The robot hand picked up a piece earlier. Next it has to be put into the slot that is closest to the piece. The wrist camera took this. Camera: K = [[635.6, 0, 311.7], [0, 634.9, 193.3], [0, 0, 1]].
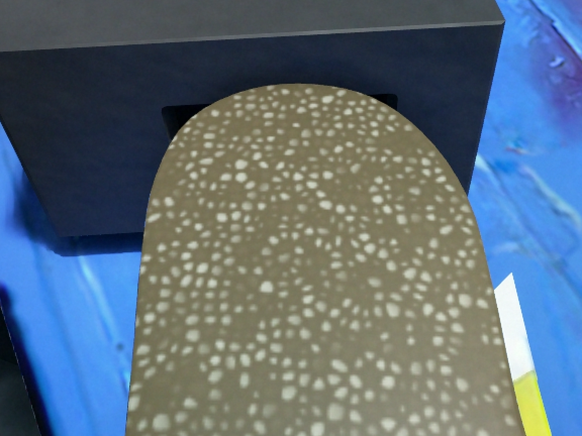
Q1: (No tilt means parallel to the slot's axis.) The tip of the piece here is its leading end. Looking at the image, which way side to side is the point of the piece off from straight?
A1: Right

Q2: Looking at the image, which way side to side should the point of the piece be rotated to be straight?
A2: Left

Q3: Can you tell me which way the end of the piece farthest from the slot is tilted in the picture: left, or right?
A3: Left

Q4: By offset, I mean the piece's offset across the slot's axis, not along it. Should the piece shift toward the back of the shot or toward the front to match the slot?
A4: Toward the back

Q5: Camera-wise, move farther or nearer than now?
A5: Farther

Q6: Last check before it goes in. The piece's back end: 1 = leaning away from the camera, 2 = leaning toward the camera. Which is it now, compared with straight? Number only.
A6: 1

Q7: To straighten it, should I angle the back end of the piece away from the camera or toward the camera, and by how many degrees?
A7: Toward the camera, 5.8 degrees

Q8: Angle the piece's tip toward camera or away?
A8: away

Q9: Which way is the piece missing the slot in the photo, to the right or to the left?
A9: It's missing it to the right.

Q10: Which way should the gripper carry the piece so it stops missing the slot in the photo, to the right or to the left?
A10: It should carry it to the left.

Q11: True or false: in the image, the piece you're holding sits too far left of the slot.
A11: False
